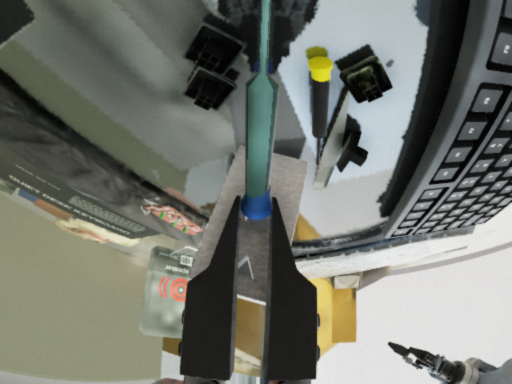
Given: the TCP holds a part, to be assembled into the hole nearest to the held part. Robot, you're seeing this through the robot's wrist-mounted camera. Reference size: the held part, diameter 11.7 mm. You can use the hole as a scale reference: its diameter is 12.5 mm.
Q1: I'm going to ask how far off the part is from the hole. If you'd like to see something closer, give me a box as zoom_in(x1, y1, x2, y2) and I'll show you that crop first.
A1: zoom_in(160, 100, 350, 290)
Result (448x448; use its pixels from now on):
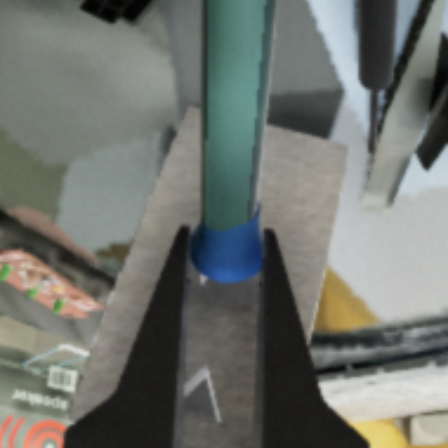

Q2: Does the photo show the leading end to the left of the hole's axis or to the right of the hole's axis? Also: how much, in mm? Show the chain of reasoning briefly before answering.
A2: Leading end at [227, 255], hole at [233, 274]
Gap along the axis ≈ 18.4 mm
Pushed straight in, it lands at [224, 296]
Its miss has a component of 7.2 px to the left
Scale that way ≈ 5.39 px/mm
Offset = 7.2 / 5.39 = 1.3 mm
So: Left, 1.3 mm

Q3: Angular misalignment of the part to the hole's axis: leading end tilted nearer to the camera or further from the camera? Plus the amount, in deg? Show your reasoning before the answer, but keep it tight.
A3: If it were straight, the part would be seen about 24° from end-on
It's seen about 38° from end-on
Its tail end leans 38 - 24 = 14° further from the camera, so its leading end points nearer to the camera
So: Nearer, 14 deg

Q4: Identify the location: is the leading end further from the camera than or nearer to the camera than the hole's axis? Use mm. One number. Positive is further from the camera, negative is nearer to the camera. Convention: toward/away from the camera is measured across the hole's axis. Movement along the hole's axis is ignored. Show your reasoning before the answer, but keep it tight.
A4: Leading end at [227, 255], hole at [233, 274]
Gap along the axis ≈ 18.4 mm
Pushed straight in, it lands at [224, 296]
Its miss has a component of 22.6 px nearer to the camera
Scale that way ≈ 5.01 px/mm
Offset = 22.6 / 5.01 = 4.5 mm
So: -4.5
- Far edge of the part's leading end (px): [230, 227]
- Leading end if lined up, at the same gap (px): [238, 230]
